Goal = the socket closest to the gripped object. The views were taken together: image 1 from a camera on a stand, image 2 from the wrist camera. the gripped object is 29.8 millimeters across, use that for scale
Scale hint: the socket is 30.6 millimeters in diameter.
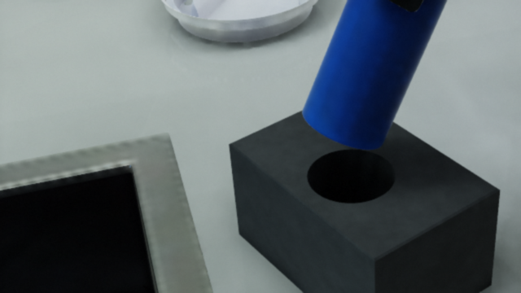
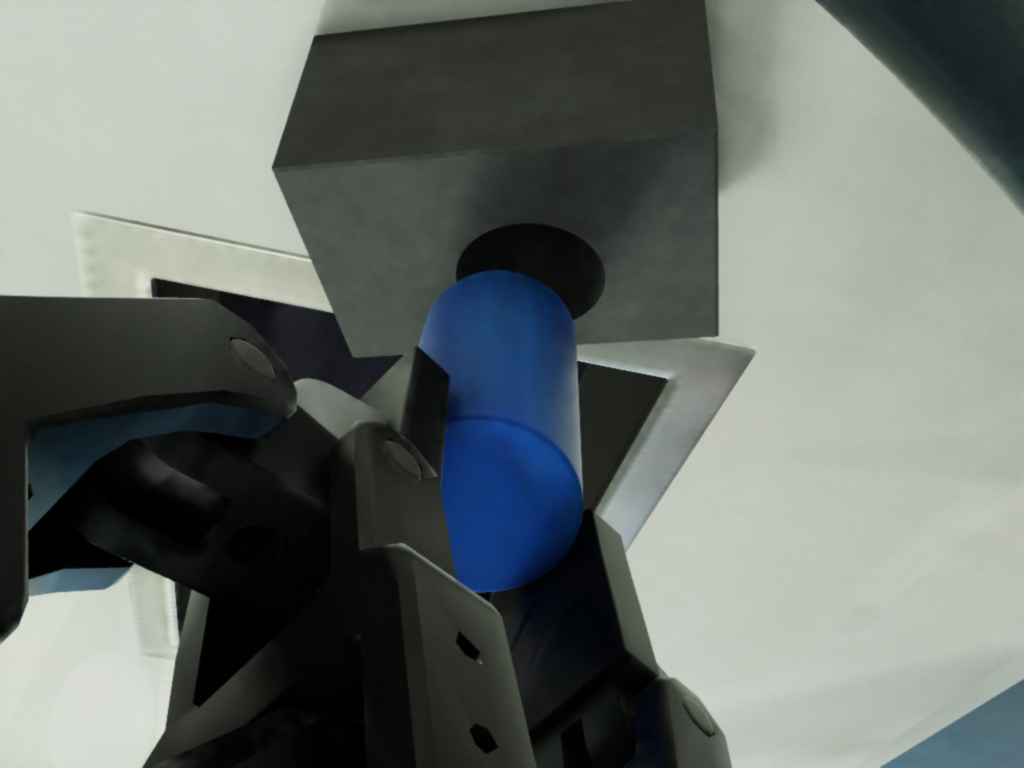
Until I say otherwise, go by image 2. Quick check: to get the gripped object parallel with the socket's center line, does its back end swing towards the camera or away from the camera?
Away

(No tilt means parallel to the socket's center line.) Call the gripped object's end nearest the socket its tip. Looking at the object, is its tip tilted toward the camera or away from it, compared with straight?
away

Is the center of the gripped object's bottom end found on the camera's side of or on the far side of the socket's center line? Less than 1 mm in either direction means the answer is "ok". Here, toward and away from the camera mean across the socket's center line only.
ok
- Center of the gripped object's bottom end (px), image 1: [342, 127]
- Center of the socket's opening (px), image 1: [351, 175]
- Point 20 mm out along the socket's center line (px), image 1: [350, 128]
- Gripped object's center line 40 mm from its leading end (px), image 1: [388, 21]
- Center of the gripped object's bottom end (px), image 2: [499, 341]
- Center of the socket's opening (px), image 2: [530, 278]
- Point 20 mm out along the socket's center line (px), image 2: [525, 352]
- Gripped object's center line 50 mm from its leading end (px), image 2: [485, 470]
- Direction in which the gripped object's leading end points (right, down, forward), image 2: [0.03, -0.43, 0.90]
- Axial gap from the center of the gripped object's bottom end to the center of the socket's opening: 17.2 mm
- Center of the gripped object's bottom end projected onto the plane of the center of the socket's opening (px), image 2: [505, 278]
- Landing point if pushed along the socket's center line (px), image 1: [343, 167]

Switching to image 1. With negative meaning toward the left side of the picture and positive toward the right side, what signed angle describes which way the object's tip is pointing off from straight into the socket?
-23.2°

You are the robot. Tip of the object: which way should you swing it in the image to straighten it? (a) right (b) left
a
